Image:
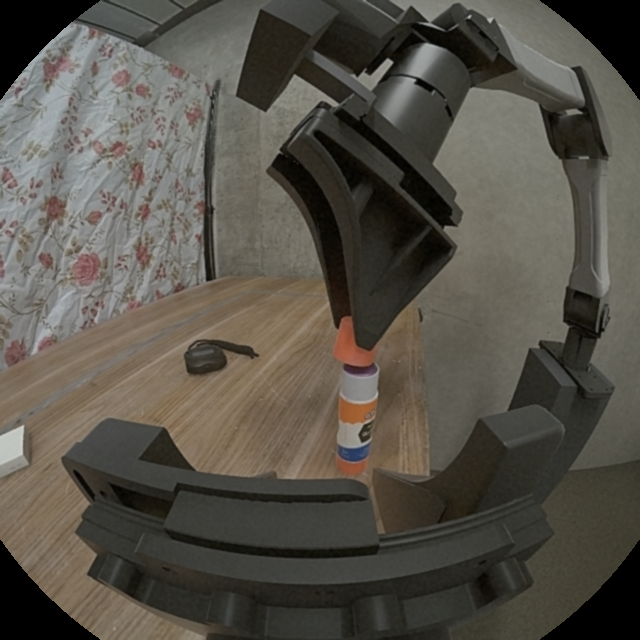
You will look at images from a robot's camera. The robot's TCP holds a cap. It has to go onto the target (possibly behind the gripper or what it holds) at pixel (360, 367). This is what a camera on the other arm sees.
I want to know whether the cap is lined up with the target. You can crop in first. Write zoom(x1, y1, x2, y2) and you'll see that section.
zoom(310, 340, 410, 440)
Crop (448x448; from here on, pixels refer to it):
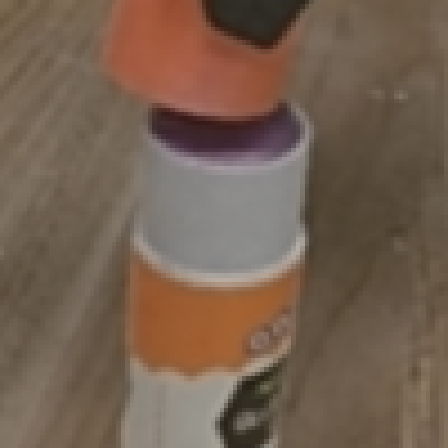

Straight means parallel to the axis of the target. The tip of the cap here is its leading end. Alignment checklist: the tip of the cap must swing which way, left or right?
right

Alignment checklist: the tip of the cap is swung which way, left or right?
left

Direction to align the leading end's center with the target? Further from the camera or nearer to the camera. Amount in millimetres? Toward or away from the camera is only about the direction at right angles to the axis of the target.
5.0 mm nearer

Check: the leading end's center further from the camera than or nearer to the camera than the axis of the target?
further
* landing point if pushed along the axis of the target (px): (189, 105)
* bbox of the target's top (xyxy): [143, 84, 311, 168]
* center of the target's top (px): (227, 124)
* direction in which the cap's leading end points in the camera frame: [-0.21, 0.94, 0.26]

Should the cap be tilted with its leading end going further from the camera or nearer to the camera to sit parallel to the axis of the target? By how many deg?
6.2° further

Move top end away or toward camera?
toward
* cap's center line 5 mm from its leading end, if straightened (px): (192, 47)
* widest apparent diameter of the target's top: 169 px
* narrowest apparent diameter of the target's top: 84 px
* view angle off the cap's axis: 68.7°
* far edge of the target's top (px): (229, 84)
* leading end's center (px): (190, 77)
